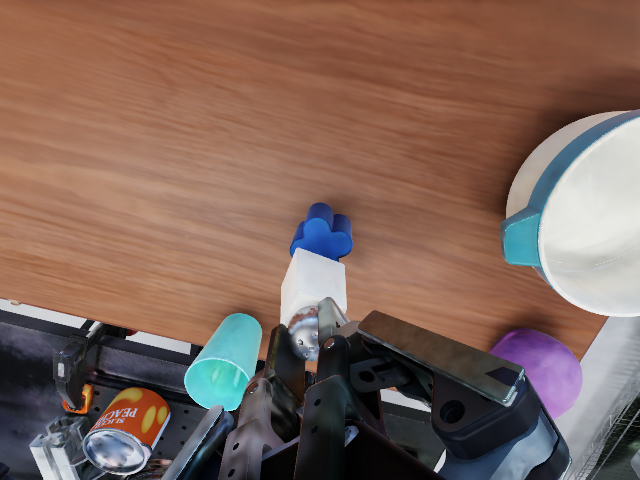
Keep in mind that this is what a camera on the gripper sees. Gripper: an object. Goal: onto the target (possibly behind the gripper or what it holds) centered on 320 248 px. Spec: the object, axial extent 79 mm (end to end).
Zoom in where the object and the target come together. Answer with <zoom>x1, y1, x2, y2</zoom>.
<zoom>220, 190, 460, 430</zoom>
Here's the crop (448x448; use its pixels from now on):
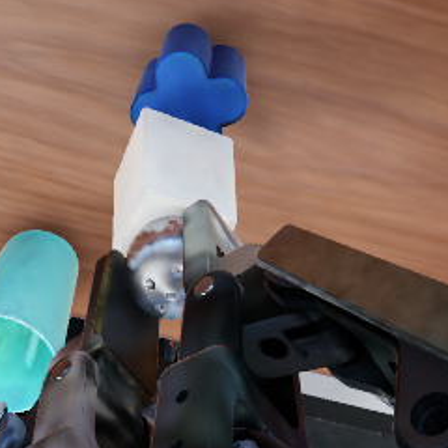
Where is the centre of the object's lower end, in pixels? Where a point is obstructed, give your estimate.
x=173, y=159
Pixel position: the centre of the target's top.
x=188, y=108
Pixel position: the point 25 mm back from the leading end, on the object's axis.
x=172, y=191
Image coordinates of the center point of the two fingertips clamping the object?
x=171, y=255
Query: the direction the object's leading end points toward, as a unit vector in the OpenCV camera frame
[-0.01, -0.33, 0.94]
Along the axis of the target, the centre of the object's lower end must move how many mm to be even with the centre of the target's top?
8.8 mm
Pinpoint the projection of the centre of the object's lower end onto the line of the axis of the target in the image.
x=187, y=117
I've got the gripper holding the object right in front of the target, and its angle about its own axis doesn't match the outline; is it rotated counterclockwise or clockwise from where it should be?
It's rotated 11° counterclockwise from where it should be.
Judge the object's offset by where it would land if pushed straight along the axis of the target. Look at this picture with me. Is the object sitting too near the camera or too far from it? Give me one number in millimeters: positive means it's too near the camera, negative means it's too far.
-17.0 mm
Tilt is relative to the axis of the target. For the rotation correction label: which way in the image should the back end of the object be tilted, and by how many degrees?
Left, 4°
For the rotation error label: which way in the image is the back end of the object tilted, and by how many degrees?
Right, 4°
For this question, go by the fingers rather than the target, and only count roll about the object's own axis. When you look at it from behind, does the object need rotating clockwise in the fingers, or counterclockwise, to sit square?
clockwise
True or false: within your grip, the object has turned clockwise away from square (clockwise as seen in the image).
False
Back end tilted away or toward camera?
toward
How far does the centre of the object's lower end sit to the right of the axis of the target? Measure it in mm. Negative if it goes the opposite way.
-2.7
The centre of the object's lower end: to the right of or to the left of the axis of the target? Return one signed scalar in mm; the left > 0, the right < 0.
2.7
